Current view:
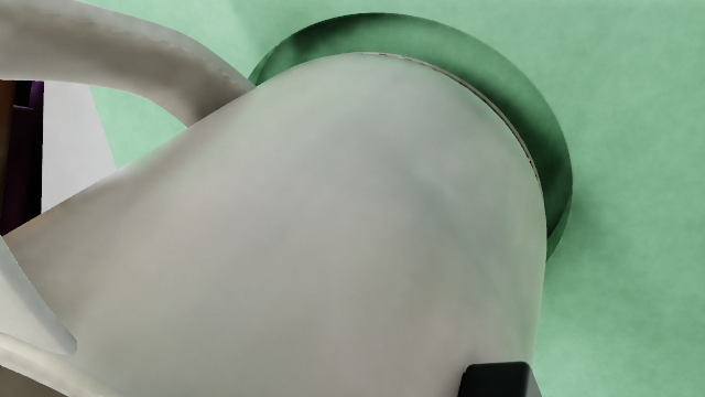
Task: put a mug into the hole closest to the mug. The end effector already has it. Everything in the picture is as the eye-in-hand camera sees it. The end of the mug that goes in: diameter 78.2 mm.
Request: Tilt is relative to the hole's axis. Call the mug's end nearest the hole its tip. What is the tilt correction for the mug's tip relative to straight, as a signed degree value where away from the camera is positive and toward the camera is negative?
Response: -5°

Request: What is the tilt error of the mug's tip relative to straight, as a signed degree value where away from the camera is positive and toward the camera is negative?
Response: +5°

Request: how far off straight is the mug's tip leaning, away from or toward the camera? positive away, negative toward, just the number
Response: +5°

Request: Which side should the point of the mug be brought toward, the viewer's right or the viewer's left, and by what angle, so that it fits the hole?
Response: The viewer's left, 4°

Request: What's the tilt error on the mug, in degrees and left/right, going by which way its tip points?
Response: 4° right

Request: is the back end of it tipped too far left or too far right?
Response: left

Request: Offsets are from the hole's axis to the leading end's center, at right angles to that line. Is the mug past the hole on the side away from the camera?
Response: Yes

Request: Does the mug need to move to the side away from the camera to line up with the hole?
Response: No
